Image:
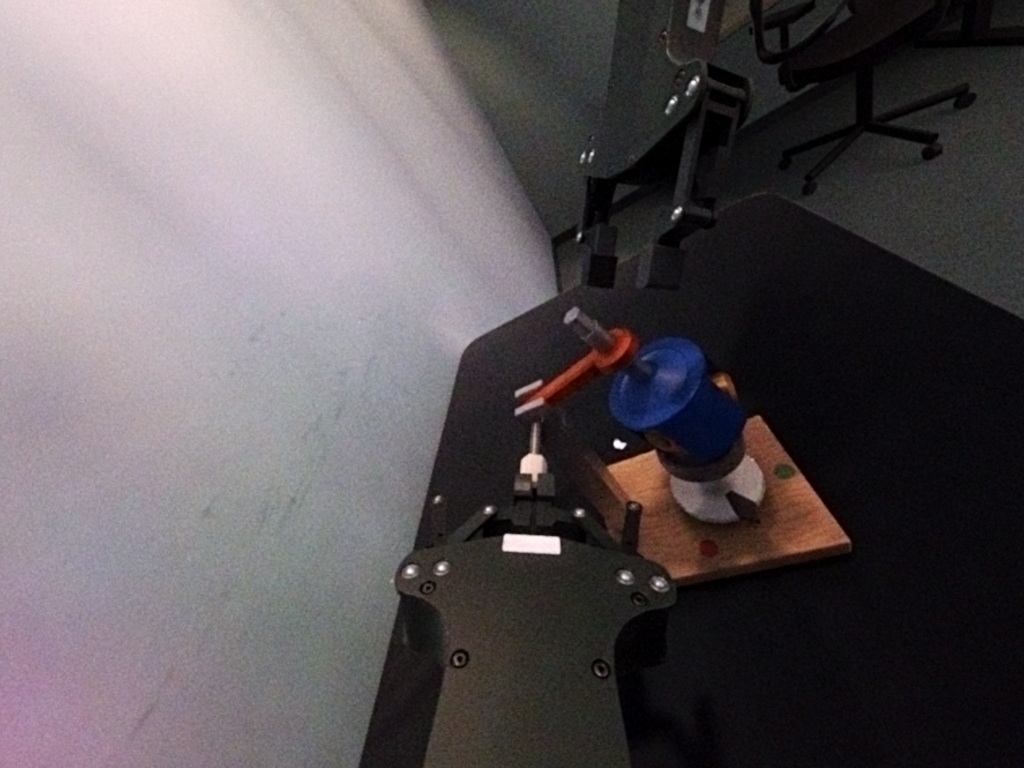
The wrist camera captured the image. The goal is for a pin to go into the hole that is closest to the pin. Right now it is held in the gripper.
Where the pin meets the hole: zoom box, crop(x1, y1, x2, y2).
crop(500, 370, 600, 470)
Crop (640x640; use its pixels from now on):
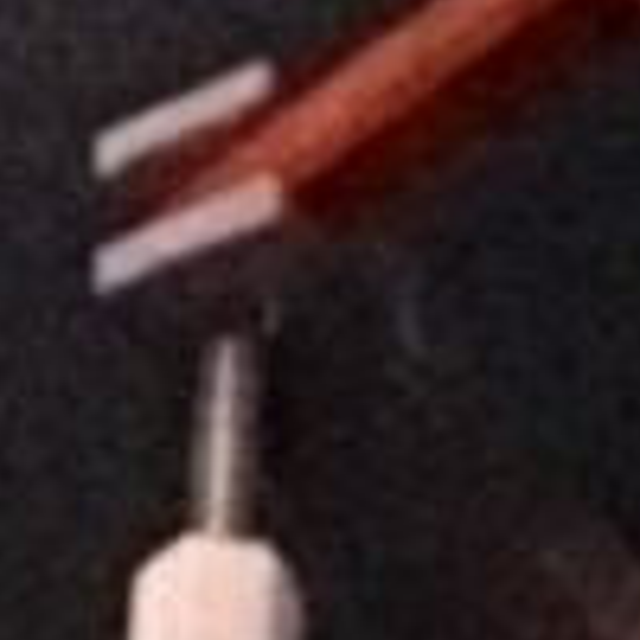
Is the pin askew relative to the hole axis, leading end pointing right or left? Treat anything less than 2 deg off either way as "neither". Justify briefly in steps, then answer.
Leading end at (233, 352)
30 mm back along its center line: (218, 601)
If it were straight, that would be at (245, 609)
The difference has a component of 26.4 px left
At about 11.64 px/mm, that's 26.4 / 11.64 = 2.3 mm
Its rear end leans asin(2.3 / 30) = 4° that way, so its leading end points right
Answer: Right
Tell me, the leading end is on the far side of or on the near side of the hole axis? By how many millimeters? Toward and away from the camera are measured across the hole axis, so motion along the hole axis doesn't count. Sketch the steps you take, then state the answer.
Leading end at (233, 352), hole at (238, 315)
Gap along the axis ≈ 1.3 mm
Pushed straight in, it lands at (233, 342)
Its miss has a component of 26.6 px to the far side
Scale that way ≈ 7.21 px/mm
Offset = 26.6 / 7.21 = 3.7 mm
Answer: Far side, 3.7 mm
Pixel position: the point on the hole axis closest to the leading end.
(238, 325)
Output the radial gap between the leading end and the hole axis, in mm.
3.7 mm
